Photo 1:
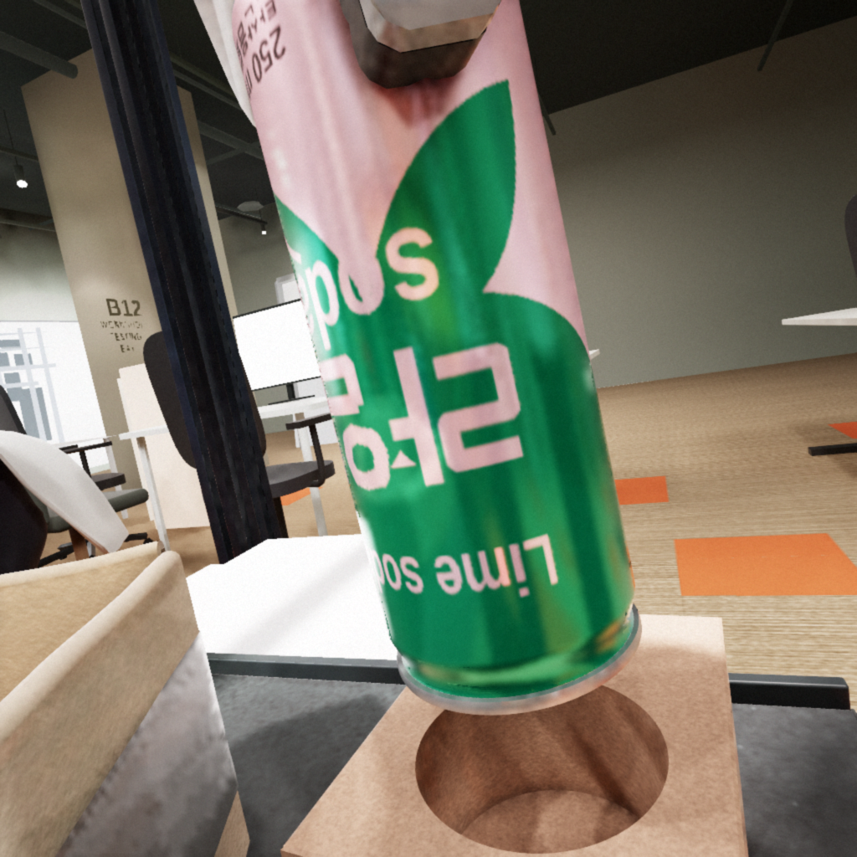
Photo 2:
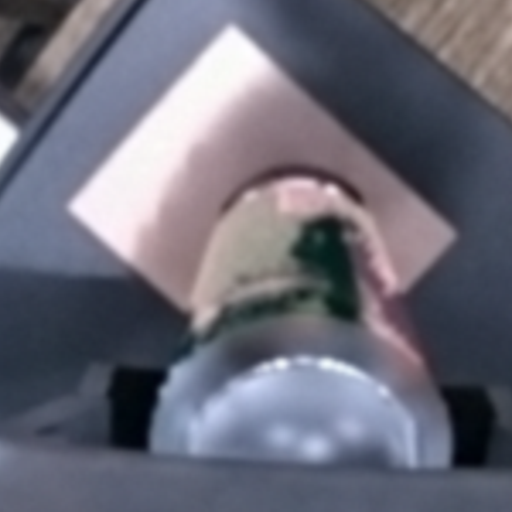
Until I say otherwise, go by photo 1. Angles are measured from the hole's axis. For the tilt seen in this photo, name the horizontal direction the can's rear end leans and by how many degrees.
Left, 3.5°

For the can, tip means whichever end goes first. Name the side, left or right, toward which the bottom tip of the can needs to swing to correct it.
left

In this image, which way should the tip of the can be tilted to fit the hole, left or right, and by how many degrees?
Left, 3.5 degrees
